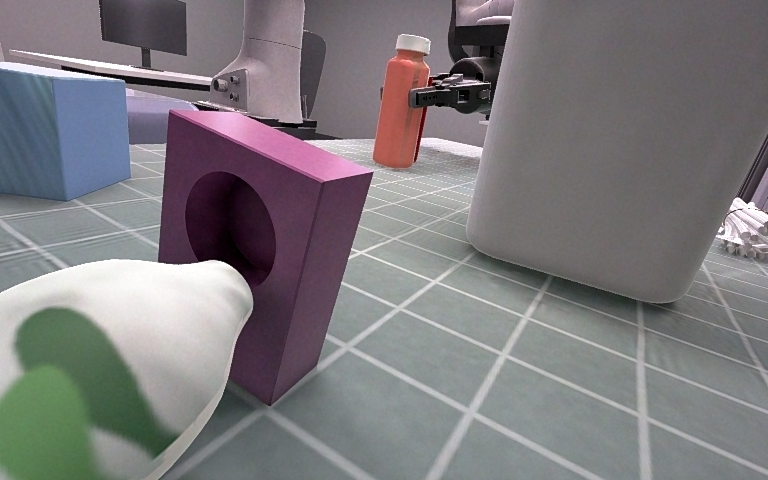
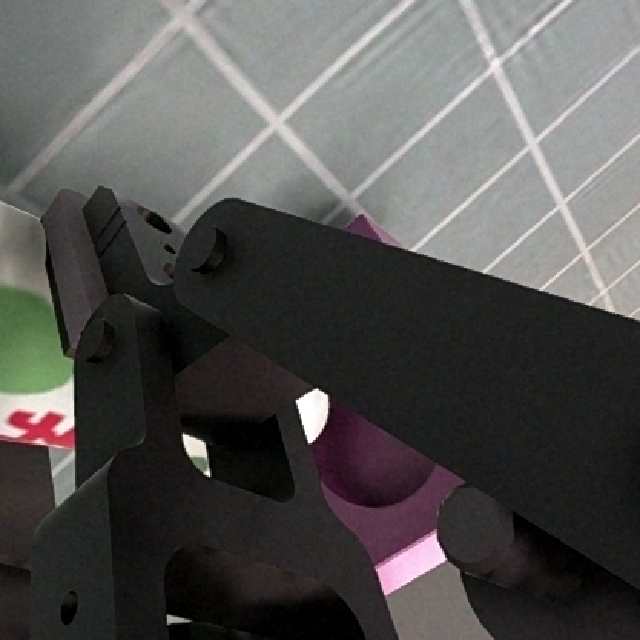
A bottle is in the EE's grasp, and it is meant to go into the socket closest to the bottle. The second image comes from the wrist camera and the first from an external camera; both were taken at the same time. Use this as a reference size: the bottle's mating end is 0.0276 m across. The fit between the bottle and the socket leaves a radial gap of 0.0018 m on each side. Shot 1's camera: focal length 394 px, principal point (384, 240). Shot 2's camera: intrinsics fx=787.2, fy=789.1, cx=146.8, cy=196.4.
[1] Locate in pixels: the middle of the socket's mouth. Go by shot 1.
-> (227, 233)

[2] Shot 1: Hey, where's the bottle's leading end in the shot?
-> (225, 291)

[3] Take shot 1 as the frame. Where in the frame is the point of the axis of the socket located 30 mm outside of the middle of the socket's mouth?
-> (104, 268)

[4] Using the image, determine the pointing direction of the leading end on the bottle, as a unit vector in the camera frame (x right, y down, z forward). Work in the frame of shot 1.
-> [0.34, -0.36, 0.87]

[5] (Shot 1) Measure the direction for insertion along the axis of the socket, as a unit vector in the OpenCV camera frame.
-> [0.44, -0.24, 0.87]

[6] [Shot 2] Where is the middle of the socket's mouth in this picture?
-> (369, 429)

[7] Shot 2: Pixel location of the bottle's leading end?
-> (299, 407)

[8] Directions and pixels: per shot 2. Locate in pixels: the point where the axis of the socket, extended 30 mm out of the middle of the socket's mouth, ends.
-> (299, 402)

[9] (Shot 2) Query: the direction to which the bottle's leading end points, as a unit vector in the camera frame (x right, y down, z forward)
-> [0.74, 0.33, 0.58]

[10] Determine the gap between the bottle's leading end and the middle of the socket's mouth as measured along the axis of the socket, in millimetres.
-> 8 mm

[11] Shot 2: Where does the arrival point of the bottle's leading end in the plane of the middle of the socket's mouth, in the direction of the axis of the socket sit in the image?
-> (316, 414)

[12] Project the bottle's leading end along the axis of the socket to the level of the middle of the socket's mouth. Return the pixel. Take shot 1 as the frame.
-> (248, 280)

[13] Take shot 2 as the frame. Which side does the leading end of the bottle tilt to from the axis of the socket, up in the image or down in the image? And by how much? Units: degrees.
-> up, 3 degrees

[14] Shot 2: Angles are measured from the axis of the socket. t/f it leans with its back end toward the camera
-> false

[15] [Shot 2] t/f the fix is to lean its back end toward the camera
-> true

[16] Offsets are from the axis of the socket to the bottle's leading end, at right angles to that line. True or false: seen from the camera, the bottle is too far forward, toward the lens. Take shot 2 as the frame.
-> False

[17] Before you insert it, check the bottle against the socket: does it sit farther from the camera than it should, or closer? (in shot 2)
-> Farther
